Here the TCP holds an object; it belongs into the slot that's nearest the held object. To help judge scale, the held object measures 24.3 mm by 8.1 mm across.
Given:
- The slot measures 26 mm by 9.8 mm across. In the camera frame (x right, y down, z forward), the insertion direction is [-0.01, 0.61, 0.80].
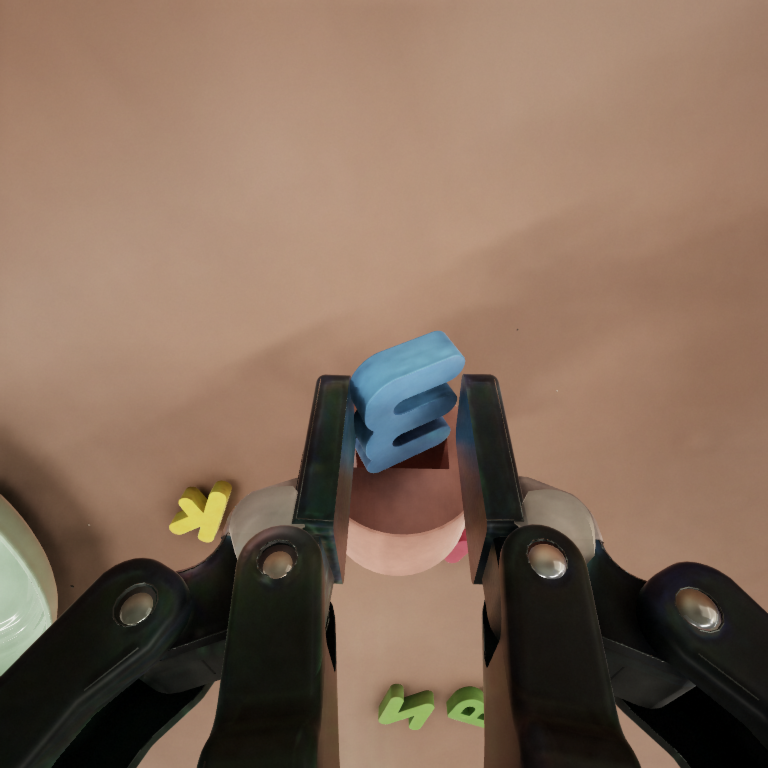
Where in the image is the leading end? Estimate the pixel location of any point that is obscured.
(401, 447)
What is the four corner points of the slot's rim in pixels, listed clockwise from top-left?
(354, 435), (446, 437), (449, 469), (352, 467)
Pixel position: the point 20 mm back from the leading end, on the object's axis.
(404, 403)
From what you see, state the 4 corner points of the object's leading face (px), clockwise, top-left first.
(357, 451), (428, 420), (444, 443), (371, 476)
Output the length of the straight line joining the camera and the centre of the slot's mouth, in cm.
12.6 cm
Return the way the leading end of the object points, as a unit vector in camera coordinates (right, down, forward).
[-0.01, 0.61, 0.79]
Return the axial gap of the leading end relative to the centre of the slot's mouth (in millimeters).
4 mm
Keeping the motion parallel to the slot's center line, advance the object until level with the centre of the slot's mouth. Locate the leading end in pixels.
(400, 454)
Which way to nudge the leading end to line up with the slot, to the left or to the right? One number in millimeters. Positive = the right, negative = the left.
0
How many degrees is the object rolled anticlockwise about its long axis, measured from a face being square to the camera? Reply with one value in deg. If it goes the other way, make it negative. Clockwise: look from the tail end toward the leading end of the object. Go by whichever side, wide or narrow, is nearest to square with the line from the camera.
+32
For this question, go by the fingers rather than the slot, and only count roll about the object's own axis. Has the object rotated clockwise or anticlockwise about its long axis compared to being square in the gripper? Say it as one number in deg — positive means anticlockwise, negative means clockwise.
+27
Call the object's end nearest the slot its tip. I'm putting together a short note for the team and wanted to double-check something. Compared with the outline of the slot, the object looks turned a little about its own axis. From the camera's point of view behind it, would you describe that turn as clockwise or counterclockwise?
Counterclockwise
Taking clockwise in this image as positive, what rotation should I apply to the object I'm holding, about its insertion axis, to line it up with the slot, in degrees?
+28°
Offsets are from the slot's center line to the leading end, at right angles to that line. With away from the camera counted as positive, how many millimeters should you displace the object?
1 mm
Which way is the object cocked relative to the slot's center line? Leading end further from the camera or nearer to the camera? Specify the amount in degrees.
Nearer, 1 degree
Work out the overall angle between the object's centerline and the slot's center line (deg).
1 degree
